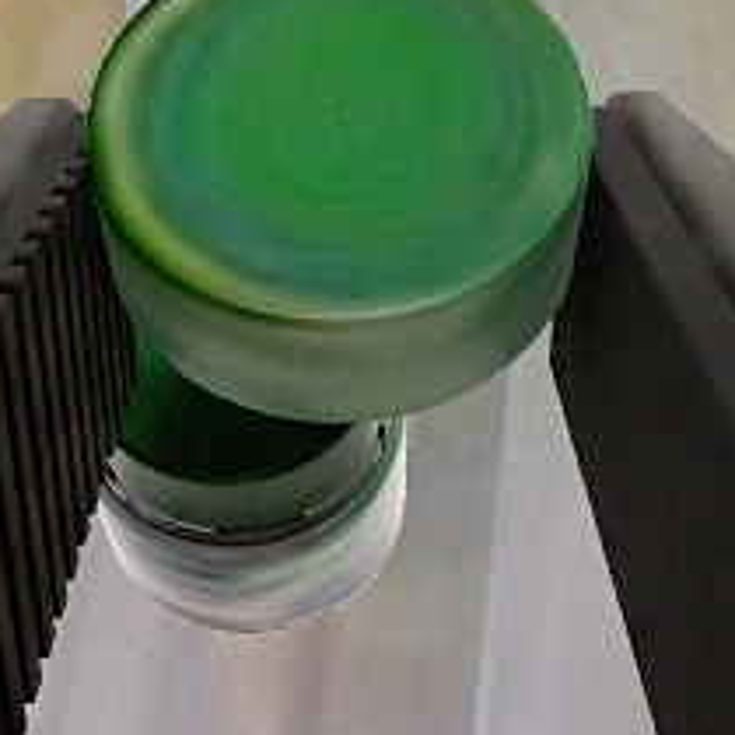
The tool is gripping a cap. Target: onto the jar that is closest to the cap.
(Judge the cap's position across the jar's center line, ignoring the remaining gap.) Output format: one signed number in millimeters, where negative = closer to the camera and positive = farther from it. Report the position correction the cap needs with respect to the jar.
10
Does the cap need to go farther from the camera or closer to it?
Farther from the camera, by 10 mm.
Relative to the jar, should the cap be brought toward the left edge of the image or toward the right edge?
It should be brought toward the left edge.
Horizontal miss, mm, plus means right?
10 mm
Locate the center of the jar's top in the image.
x=229, y=351
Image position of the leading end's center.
x=342, y=224
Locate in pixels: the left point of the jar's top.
x=77, y=368
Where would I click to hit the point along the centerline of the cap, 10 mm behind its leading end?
x=339, y=127
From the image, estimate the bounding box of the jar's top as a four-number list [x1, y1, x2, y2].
[78, 229, 380, 484]
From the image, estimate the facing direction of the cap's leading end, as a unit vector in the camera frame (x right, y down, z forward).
[0.02, 0.43, 0.90]
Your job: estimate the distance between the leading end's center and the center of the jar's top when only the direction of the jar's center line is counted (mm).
29
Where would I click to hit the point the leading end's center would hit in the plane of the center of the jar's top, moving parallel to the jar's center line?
x=350, y=430
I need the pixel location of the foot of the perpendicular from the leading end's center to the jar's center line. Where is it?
x=192, y=134
